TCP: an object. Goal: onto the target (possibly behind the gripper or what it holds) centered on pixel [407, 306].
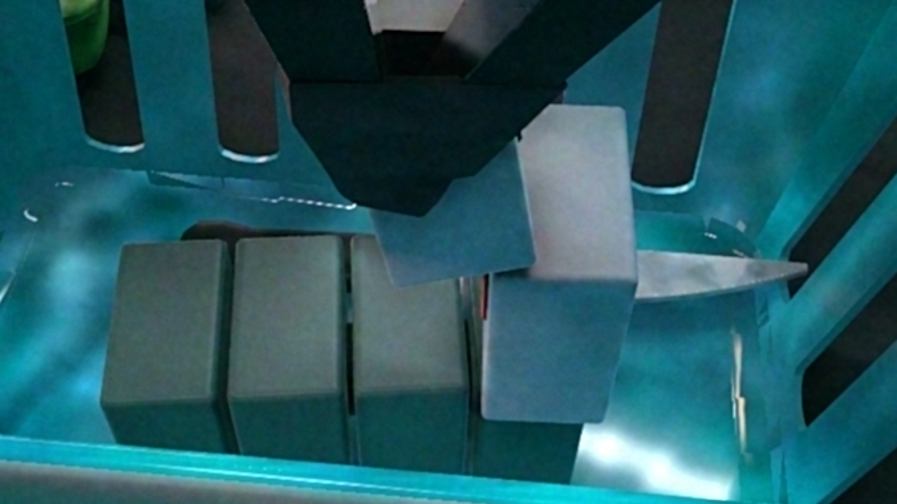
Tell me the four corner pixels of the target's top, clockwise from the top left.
[350, 231], [456, 227], [471, 390], [353, 395]
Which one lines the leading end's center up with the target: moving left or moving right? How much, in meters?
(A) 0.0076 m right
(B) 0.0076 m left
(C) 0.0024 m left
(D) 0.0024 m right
B
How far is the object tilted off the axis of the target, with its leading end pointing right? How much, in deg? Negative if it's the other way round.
11
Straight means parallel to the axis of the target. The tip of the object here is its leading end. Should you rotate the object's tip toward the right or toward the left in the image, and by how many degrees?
Toward the left, 11°
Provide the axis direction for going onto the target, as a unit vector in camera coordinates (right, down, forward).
[-0.01, 0.61, 0.80]
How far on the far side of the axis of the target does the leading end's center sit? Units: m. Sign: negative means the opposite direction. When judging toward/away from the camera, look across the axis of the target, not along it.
-0.0067
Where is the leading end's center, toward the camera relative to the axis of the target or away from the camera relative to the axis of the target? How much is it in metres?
0.0067 m toward
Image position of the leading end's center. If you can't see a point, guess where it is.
[456, 189]
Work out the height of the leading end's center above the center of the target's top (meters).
0.0386
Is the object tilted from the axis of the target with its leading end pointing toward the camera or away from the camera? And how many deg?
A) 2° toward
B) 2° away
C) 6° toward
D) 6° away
A
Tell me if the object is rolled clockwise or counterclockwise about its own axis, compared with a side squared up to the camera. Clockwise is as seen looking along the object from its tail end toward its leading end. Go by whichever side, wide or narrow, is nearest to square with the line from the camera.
clockwise
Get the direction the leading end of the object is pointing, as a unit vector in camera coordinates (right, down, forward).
[0.18, 0.62, 0.76]
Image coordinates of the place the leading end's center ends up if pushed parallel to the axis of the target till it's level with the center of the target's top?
[450, 338]
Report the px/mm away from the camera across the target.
4.5
